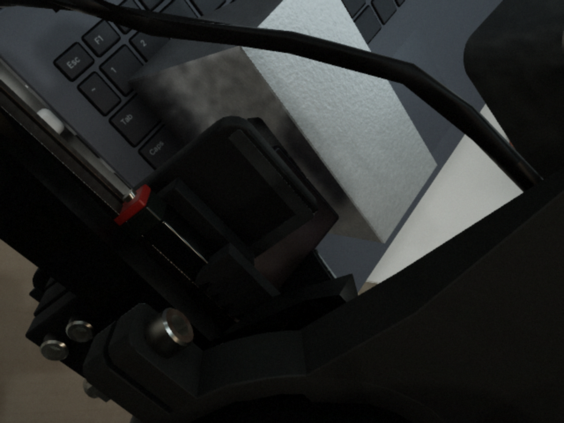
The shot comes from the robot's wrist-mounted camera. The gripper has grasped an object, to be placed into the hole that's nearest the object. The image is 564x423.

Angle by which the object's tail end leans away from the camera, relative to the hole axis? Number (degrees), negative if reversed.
+3
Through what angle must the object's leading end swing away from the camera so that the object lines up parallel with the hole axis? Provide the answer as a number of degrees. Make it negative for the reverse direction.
+3
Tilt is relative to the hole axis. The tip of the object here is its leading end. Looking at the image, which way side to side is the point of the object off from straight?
Right
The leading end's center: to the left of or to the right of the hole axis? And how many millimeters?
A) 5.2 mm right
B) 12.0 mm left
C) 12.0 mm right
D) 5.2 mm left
C
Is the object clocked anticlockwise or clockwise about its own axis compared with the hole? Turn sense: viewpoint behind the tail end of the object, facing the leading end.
anticlockwise
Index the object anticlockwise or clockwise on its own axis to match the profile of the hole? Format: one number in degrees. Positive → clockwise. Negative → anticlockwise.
+6
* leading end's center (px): (305, 181)
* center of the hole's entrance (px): (283, 157)
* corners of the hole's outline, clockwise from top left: (245, 118), (260, 116), (319, 193), (303, 192)
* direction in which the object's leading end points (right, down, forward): [0.62, -0.73, 0.29]
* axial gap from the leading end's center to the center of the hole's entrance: 3.1 mm
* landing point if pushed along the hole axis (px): (310, 175)
